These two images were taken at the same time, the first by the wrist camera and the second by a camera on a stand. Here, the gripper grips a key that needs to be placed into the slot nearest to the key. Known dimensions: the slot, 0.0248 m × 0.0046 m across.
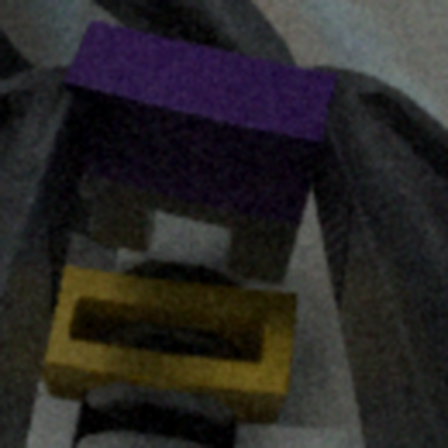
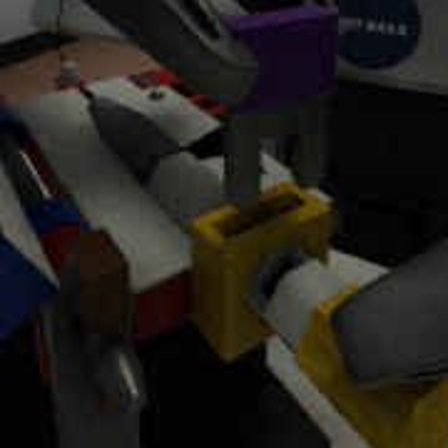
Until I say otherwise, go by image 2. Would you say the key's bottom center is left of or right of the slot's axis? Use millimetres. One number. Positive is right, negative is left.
3.3
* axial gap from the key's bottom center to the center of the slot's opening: 9.4 mm

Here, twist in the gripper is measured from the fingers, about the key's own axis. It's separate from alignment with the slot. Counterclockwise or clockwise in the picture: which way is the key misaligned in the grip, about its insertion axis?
clockwise

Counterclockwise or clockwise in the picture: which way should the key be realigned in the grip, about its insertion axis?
counterclockwise

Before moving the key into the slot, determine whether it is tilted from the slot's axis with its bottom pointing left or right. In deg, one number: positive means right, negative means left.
0.4
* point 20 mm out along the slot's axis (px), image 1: [167, 277]
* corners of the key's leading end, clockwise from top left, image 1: [106, 228], [280, 270], [275, 288], [99, 245]
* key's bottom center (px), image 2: [275, 196]
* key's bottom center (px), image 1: [189, 259]
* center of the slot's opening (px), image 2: [260, 213]
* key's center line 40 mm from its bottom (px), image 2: [278, 27]
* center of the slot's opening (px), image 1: [168, 331]
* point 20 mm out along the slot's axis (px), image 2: [262, 139]
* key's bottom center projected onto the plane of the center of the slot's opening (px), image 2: [274, 232]
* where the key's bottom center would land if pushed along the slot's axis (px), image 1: [188, 285]
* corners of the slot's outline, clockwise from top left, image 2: [210, 224], [290, 190], [307, 202], [226, 239]

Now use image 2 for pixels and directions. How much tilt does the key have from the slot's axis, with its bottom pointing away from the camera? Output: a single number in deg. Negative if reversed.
0.6

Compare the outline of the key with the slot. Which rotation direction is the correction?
Counterclockwise

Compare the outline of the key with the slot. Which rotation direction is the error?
Clockwise

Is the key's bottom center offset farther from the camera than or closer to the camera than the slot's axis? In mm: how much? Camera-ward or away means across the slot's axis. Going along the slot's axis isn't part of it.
closer, 6.6 mm

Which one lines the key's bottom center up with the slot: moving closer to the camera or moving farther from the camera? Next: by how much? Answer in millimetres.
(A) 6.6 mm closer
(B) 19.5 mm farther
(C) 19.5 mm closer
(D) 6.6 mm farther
D

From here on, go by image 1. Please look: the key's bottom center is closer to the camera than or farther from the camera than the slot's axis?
farther
